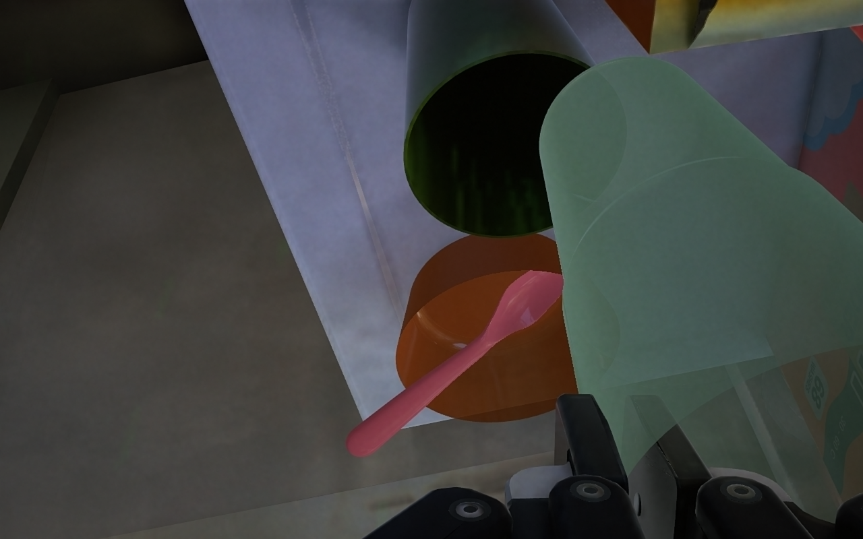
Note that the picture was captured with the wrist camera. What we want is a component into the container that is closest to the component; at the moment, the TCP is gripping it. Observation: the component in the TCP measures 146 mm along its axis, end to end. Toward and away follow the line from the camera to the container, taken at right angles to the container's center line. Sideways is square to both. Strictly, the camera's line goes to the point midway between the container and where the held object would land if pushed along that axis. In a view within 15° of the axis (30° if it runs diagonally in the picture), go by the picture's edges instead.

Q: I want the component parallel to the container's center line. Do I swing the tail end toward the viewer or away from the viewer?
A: away

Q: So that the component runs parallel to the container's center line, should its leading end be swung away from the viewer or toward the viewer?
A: toward

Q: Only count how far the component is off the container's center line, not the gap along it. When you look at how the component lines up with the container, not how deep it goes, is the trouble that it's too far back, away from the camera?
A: No

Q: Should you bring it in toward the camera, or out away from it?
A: Out away from it

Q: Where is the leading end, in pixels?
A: (620, 133)

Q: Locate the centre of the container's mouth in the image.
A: (515, 152)

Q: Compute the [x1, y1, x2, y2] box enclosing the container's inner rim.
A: [407, 53, 624, 234]

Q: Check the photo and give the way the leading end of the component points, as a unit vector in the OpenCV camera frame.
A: [-0.07, -0.59, 0.81]

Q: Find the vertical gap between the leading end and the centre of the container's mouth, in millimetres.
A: 16.6 mm

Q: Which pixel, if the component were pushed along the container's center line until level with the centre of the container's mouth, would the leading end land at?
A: (608, 105)
